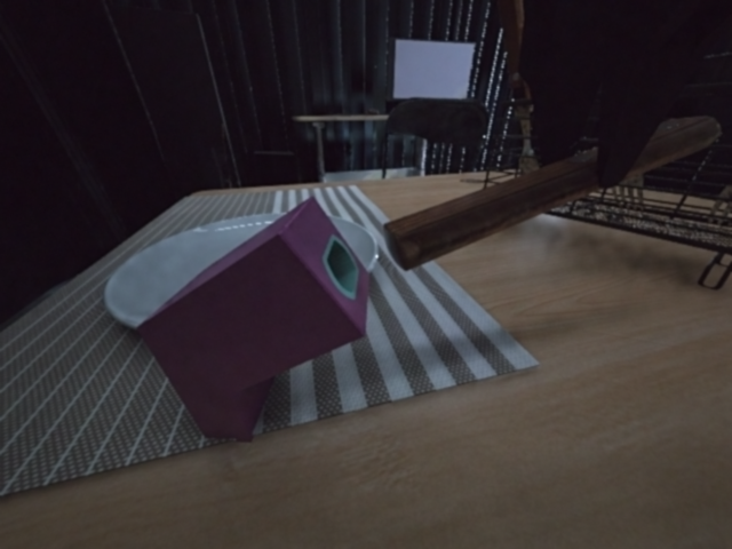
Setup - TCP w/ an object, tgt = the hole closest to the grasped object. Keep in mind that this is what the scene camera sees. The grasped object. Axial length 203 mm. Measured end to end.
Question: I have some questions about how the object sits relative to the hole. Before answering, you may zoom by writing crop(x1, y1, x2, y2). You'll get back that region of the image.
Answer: crop(270, 0, 700, 430)
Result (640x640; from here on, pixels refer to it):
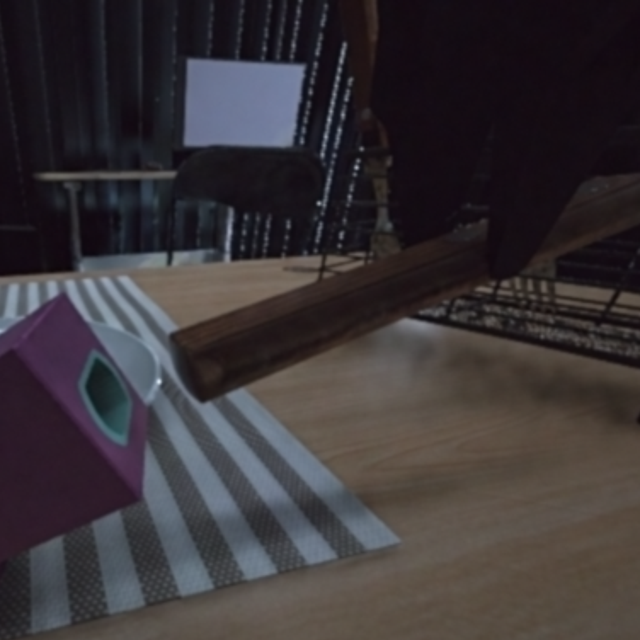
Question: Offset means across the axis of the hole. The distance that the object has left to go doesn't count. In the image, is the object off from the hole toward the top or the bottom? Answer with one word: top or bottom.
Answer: bottom
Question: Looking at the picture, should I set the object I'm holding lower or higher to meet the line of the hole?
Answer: higher
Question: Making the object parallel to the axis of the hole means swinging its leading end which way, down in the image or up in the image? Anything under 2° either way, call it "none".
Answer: Down
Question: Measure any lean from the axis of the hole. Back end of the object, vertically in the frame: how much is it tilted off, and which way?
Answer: 7.9°, down
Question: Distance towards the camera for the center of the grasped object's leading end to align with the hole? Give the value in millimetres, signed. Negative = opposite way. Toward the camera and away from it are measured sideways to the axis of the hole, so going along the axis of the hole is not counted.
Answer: 2.0
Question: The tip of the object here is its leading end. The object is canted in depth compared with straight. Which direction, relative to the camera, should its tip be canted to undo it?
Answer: Away from the camera
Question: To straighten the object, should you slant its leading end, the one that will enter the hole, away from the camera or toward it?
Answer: away
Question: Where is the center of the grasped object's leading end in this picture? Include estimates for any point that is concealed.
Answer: (175, 370)
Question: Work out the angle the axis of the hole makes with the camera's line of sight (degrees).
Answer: 68.7
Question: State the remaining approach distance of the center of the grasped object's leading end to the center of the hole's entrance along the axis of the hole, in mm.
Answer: 14.7 mm
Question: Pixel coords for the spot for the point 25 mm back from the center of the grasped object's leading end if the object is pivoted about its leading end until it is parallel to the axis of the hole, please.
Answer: (293, 307)
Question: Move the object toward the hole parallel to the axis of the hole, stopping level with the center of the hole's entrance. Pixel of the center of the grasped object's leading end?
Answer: (116, 402)
